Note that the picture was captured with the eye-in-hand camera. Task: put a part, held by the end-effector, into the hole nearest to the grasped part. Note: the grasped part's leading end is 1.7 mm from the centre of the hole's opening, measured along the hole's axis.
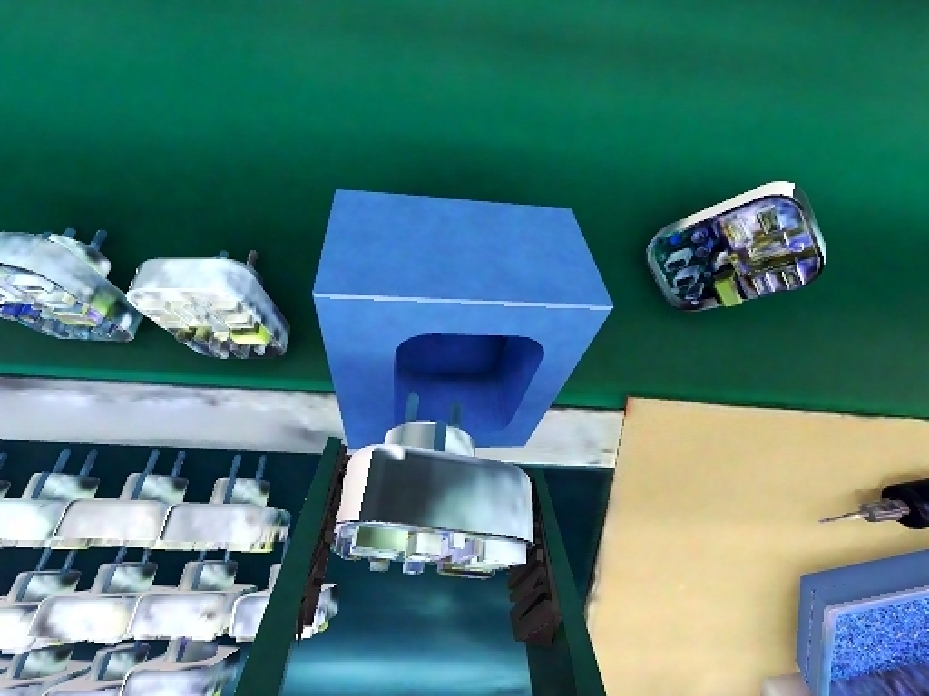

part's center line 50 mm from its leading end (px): (421,521)
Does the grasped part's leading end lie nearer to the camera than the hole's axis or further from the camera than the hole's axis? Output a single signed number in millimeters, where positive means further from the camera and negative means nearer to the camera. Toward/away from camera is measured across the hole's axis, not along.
-1.5
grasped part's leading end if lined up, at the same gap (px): (461,397)
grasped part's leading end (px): (435,397)
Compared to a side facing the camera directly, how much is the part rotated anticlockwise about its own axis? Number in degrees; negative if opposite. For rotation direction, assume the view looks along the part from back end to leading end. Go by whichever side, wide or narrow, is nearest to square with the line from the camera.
-10
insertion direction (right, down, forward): [-0.08, -0.79, 0.61]
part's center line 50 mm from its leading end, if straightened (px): (440,520)
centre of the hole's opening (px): (461,394)
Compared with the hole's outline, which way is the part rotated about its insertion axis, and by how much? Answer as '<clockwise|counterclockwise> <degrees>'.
clockwise 9
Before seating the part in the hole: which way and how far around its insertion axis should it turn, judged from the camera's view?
counterclockwise 9°
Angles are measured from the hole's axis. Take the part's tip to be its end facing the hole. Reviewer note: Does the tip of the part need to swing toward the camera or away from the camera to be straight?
The tip needs to swing 2° away from the camera.
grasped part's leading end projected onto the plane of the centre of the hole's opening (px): (435,394)
